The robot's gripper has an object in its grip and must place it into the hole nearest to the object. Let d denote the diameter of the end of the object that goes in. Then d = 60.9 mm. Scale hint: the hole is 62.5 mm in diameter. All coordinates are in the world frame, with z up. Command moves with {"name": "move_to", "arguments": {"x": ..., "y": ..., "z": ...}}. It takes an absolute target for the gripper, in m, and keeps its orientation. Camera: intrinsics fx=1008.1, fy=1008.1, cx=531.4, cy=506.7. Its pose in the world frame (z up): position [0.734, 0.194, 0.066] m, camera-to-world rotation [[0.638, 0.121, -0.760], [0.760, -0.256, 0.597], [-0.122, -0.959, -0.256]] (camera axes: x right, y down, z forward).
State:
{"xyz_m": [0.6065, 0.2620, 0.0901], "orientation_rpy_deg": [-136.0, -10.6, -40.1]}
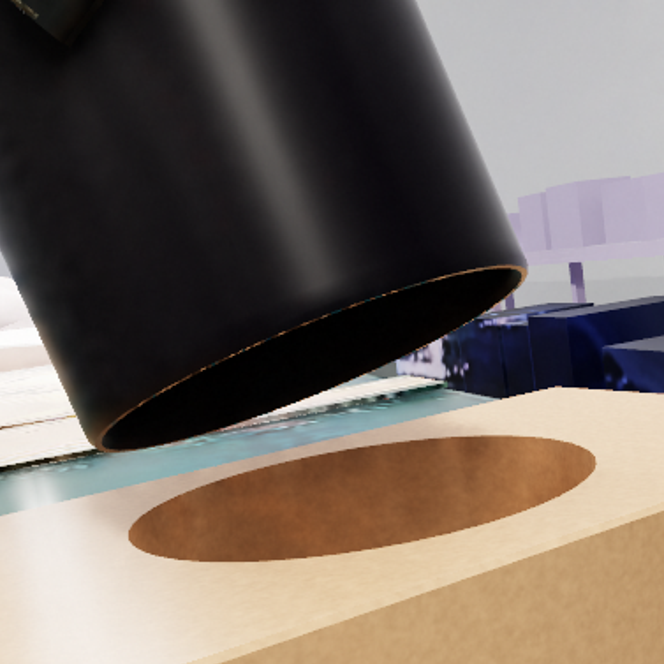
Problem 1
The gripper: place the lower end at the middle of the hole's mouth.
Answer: {"name": "move_to", "arguments": {"x": 0.6093, "y": 0.2645, "z": 0.0728}}
